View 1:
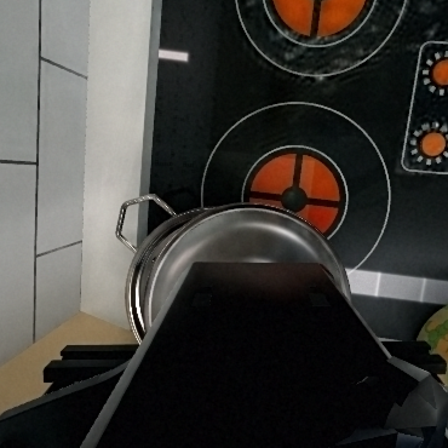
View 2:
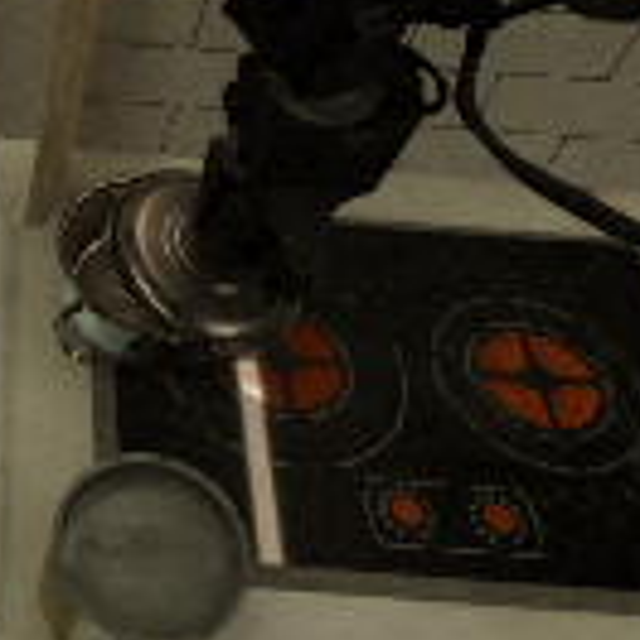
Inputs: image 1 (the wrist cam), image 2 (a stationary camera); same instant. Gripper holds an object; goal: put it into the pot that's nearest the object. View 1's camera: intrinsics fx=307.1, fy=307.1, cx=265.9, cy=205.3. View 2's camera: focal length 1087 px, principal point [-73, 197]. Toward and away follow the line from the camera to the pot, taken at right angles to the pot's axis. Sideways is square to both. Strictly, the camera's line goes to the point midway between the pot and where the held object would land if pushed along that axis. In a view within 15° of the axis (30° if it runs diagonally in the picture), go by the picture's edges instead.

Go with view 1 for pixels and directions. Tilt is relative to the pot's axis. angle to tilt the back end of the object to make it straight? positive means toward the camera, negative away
-14°
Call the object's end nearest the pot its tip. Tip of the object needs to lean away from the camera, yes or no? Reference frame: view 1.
No
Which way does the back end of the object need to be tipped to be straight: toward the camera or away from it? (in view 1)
The back end needs to be tipped away from the camera.
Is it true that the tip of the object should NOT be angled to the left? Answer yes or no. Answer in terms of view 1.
yes
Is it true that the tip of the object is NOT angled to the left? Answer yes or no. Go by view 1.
no
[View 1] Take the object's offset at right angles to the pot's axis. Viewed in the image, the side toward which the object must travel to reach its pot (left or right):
Left
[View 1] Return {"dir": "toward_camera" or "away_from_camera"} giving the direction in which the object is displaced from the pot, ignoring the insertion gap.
{"dir": "toward_camera"}
